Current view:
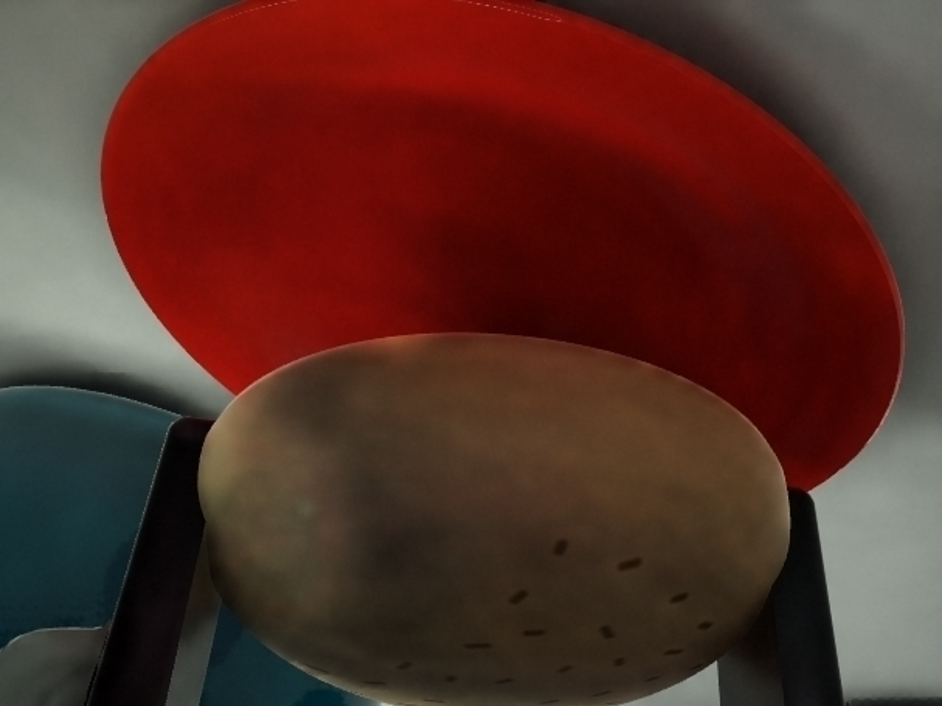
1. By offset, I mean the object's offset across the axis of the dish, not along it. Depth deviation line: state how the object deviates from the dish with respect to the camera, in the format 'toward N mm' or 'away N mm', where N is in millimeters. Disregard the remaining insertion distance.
away 5.9 mm
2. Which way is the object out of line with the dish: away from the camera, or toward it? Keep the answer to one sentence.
It is out of line away from the camera.
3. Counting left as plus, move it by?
8.9 mm
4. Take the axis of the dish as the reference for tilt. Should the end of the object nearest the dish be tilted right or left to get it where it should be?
right
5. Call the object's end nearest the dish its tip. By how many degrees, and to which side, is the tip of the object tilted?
12° to the left
